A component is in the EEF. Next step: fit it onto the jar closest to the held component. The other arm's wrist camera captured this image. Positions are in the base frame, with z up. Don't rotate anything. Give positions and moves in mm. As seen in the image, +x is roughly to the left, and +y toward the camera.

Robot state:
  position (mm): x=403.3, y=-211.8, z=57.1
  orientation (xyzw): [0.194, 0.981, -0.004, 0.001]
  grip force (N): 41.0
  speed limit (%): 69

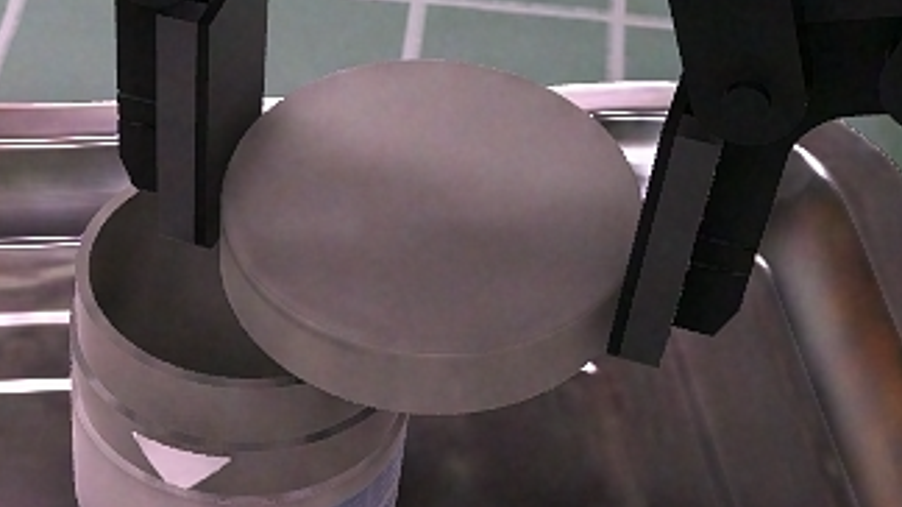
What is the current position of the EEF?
x=403.3, y=-211.8, z=57.1
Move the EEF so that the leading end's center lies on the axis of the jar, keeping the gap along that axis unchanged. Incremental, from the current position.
x=23.0, y=-4.1, z=0.0
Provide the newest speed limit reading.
69%
